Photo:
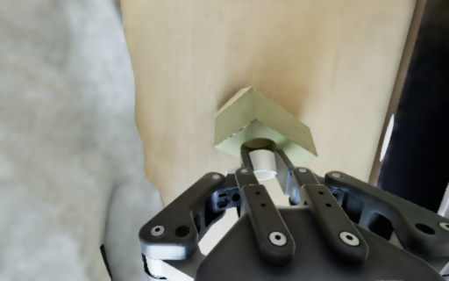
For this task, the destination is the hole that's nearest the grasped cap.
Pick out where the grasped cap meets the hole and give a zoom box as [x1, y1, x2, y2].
[210, 90, 310, 190]
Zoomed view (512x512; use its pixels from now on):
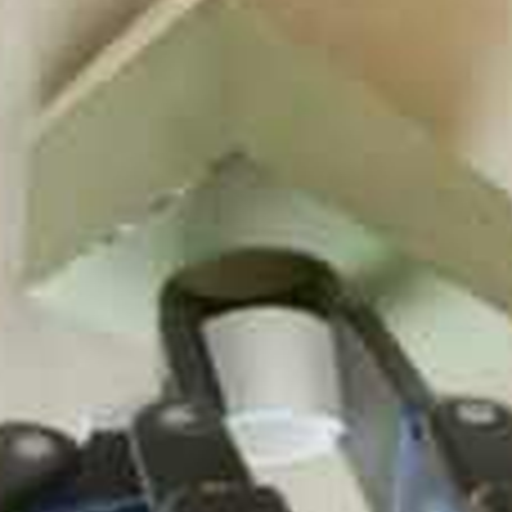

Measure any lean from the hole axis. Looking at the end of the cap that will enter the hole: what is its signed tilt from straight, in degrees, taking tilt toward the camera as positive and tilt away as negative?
6°

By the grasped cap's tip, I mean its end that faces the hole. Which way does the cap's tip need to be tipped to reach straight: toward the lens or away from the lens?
Away from the lens, by 6°.

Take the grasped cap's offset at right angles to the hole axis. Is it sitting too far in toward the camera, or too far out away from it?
Too far out away from it

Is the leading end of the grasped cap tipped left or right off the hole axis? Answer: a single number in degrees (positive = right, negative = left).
0

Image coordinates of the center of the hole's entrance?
(249, 300)

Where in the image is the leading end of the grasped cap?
(254, 337)

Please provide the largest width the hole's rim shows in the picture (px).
189 px

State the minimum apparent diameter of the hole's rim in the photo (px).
97 px

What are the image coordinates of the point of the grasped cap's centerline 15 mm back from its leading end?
(263, 418)

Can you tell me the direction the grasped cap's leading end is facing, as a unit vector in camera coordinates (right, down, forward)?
[-0.02, -0.88, 0.48]

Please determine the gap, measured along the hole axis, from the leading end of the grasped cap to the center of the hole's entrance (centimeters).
0.3 cm

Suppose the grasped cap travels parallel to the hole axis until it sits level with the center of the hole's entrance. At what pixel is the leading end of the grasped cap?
(252, 321)

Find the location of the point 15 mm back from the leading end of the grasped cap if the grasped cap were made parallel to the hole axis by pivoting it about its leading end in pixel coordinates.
(262, 415)
